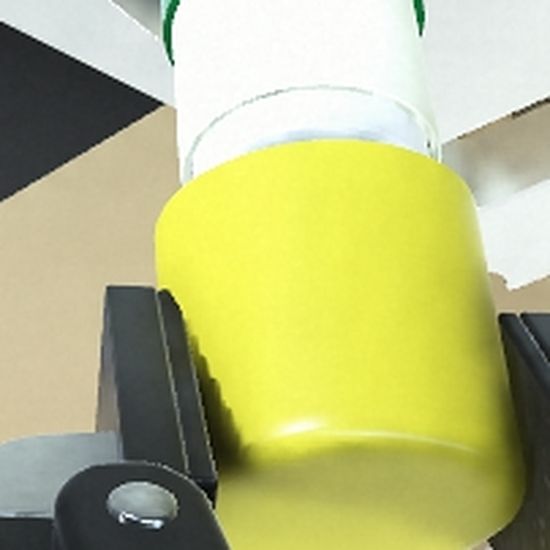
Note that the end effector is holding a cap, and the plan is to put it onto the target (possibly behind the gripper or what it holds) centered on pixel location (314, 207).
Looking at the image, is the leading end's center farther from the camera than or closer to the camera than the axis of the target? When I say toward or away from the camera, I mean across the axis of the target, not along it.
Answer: Closer

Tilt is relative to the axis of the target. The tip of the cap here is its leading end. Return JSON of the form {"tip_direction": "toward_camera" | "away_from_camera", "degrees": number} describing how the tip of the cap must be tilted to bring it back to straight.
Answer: {"tip_direction": "away_from_camera", "degrees": 5.3}

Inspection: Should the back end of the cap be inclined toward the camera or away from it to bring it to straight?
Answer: The back end should be inclined 5.3° toward the camera.

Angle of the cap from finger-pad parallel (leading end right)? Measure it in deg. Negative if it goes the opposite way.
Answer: -1.9
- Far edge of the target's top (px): (323, 278)
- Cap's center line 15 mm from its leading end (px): (331, 367)
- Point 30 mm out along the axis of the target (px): (346, 469)
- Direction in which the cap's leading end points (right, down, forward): [-0.01, -0.78, 0.63]
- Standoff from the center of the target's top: 6.9 mm
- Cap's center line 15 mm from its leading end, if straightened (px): (329, 360)
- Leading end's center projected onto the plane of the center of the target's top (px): (307, 174)
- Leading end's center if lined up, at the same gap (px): (321, 262)
